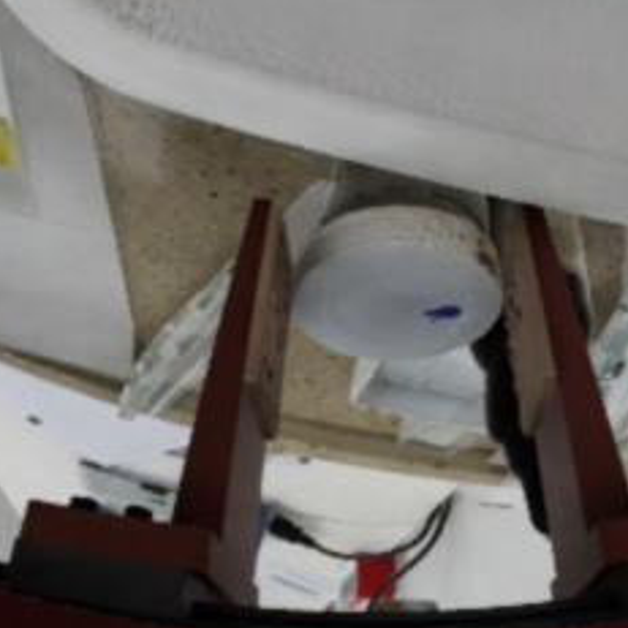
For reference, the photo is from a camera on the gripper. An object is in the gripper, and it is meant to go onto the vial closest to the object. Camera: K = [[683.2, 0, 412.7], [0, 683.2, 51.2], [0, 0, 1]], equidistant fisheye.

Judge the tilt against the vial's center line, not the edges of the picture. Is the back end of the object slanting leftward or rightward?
It slants rightward.

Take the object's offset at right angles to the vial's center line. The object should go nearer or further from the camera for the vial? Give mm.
Further, 4 mm.

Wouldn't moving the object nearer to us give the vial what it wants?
No
